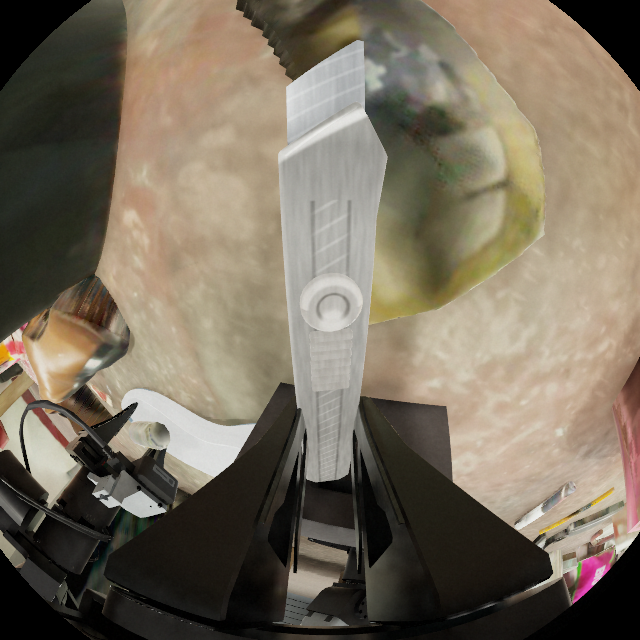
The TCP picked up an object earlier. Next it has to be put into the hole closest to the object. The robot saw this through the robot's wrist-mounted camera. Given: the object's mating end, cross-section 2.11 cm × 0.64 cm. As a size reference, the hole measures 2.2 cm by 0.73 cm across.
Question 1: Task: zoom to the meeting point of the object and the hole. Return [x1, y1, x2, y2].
[260, 390, 430, 560]
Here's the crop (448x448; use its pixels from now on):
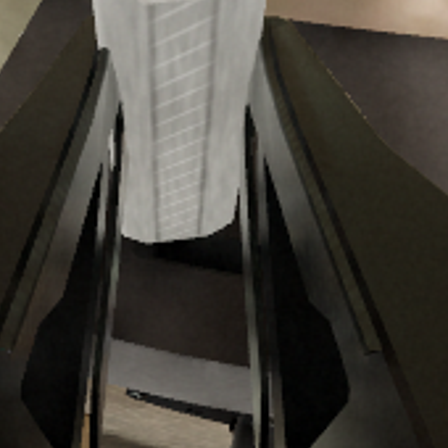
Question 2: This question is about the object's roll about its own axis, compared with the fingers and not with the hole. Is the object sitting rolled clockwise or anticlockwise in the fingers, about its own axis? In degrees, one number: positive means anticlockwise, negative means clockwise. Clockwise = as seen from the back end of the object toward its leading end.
9
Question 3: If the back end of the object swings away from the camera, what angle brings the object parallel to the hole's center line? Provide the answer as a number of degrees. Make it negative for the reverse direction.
4
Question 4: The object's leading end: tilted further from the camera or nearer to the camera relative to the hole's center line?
Further
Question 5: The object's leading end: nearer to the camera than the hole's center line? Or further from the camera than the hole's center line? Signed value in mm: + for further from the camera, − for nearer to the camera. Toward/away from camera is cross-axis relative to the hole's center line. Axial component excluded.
3.8
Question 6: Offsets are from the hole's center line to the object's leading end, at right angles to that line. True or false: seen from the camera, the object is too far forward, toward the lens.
False
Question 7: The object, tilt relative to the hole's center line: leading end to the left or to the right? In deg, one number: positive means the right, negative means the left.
-1
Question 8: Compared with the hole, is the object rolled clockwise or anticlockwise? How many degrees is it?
23° anticlockwise
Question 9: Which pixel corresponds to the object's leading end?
[175, 227]
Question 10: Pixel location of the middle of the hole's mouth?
[205, 251]
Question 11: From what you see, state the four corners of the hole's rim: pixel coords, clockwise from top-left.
[154, 224], [265, 245], [258, 277], [144, 254]
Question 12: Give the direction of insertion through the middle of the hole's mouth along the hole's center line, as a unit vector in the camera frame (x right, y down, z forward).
[0.01, 0.88, 0.47]
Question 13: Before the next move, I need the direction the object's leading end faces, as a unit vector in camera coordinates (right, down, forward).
[0.01, 0.85, 0.53]
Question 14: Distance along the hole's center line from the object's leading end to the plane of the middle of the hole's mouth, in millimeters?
2.5 mm
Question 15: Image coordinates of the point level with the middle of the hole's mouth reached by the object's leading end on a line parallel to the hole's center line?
[175, 233]
